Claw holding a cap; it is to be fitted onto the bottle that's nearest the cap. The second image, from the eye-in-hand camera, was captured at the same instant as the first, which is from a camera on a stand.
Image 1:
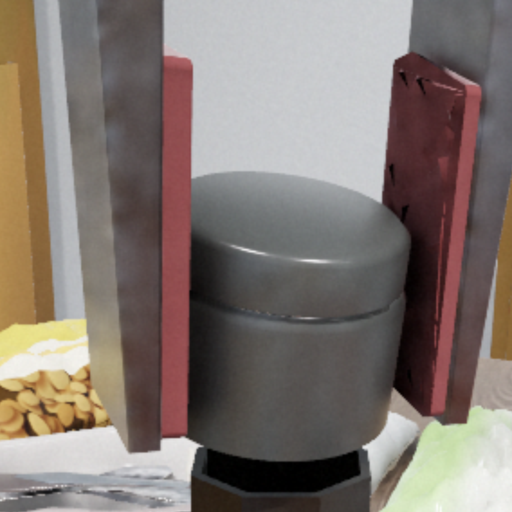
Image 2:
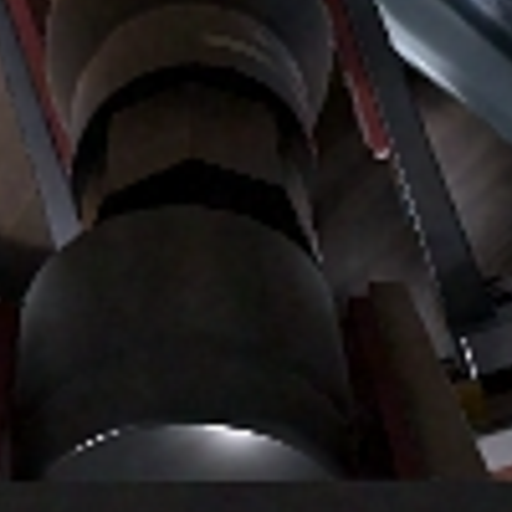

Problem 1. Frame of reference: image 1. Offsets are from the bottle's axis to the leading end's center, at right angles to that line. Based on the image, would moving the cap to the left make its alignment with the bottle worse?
Yes

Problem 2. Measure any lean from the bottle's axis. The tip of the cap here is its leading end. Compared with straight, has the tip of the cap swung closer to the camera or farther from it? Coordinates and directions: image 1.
farther

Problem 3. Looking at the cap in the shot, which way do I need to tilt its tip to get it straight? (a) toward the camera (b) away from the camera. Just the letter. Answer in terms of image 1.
a

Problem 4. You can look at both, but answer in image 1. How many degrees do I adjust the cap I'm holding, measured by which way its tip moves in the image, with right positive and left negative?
5°

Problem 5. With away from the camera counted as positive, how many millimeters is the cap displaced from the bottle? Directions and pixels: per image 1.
-2.6 mm
